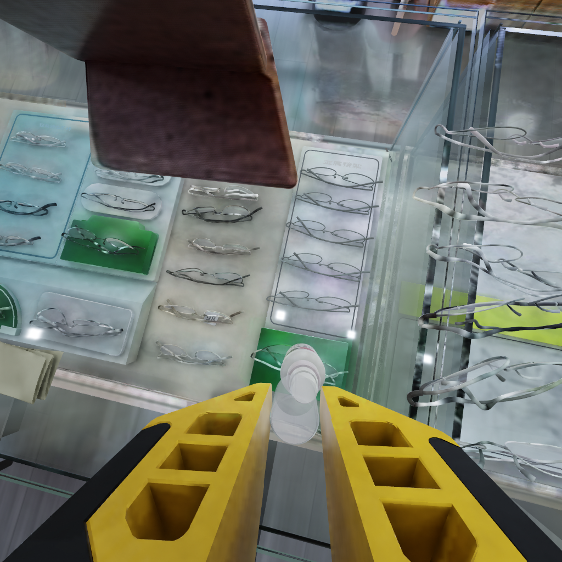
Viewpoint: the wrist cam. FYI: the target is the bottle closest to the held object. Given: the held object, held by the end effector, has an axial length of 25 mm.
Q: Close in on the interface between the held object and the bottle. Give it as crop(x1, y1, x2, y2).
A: crop(250, 350, 350, 450)
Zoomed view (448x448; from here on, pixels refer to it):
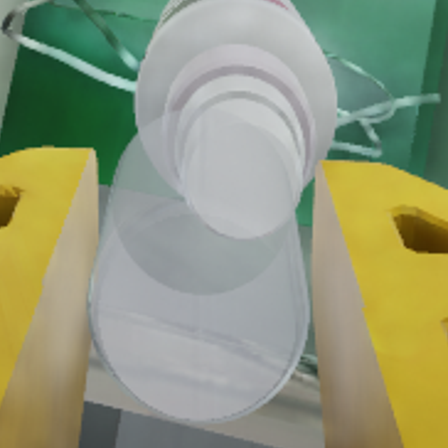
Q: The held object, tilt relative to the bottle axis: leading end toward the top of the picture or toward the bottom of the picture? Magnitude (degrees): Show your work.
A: Leading end at x=201, y=200
20 mm back along its center line: x=198, y=287
If it were straight, that would be at x=198, y=268
The difference has a component of 19.1 px toward the bottom of the picture
At about 14.35 px/mm, that's 19.1 / 14.35 = 1.3 mm
Its rear end leans asin(1.3 / 20) = 4° that way, so its leading end points toward the top of the picture
Answer: up, 4 degrees
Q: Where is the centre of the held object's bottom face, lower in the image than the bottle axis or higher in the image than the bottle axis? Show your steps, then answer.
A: Leading end at x=201, y=200, bottle at x=242, y=180
Gap along the axis ≈ 18.2 mm
Pushed straight on, it lands at x=203, y=156
Its miss has a component of 23.2 px toward the top of the picture
Scale that way ≈ 10.02 px/mm
Offset = 23.2 / 10.02 = 2.3 mm
Answer: higher
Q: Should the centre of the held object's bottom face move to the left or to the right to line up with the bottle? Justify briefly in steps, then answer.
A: Leading end at x=201, y=200, bottle at x=242, y=180
Gap along the axis ≈ 18.2 mm
Pushed straight on, it lands at x=203, y=156
Its miss has a component of 38.4 px to the left
Scale that way ≈ 9.57 px/mm
Offset = 38.4 / 9.57 = 4.0 mm
Answer: right
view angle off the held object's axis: 17 degrees
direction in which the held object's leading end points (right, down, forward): [0.06, 0.09, 0.99]
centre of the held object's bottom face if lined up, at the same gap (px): x=246, y=228
